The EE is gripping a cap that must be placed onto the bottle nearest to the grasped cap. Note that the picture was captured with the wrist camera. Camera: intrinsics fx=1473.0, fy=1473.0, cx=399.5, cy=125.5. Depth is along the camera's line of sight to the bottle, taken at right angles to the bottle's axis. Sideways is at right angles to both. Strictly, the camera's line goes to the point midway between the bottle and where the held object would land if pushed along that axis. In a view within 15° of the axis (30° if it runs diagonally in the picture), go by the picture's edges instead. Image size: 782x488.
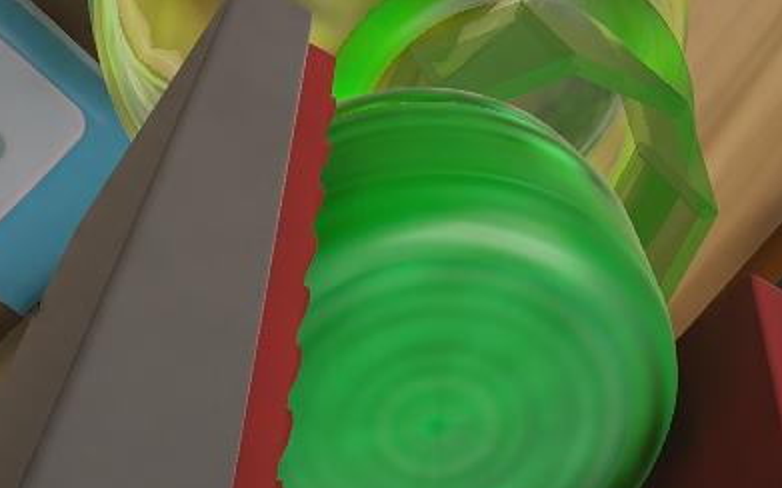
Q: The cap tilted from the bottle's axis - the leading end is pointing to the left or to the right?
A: Right

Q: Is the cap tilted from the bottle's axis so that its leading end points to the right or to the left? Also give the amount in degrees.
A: 9 degrees right

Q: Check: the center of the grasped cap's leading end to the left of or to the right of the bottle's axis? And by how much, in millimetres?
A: 10.5 mm left

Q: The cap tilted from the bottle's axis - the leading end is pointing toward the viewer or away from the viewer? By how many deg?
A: 1 degree toward
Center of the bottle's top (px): x=557, y=218
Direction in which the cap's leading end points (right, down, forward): [-0.07, -0.44, 0.89]
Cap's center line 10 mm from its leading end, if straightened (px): x=447, y=341
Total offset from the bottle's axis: 11.3 mm
